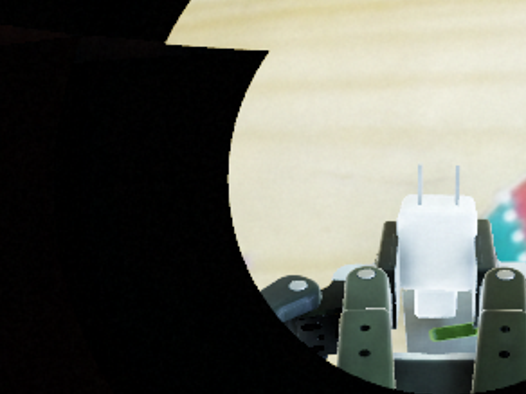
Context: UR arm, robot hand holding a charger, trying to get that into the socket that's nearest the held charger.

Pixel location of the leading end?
[435, 314]
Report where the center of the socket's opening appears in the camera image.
[454, 331]
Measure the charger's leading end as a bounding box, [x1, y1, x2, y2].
[414, 308, 455, 319]
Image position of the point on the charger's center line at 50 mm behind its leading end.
[438, 183]
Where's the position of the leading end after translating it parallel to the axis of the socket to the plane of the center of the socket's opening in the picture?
[436, 325]
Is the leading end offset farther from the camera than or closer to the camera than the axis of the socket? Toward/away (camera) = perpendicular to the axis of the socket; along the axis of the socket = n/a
farther
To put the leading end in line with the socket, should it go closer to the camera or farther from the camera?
closer
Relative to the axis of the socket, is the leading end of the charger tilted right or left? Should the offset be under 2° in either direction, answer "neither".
left
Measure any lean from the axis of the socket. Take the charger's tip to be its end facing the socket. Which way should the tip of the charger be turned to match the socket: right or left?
Right
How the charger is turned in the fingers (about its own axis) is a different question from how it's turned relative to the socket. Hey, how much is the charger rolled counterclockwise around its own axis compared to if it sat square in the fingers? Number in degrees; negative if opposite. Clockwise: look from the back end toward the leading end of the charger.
-1
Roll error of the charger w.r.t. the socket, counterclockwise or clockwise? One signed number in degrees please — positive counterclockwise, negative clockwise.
-7
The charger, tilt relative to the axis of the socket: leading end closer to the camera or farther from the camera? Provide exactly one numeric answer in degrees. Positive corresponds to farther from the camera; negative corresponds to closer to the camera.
1
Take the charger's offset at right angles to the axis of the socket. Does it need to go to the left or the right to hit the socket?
right
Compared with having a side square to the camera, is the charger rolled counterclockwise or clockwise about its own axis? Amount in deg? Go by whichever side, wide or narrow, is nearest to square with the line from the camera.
clockwise, 1°
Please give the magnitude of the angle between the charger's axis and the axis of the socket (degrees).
8°
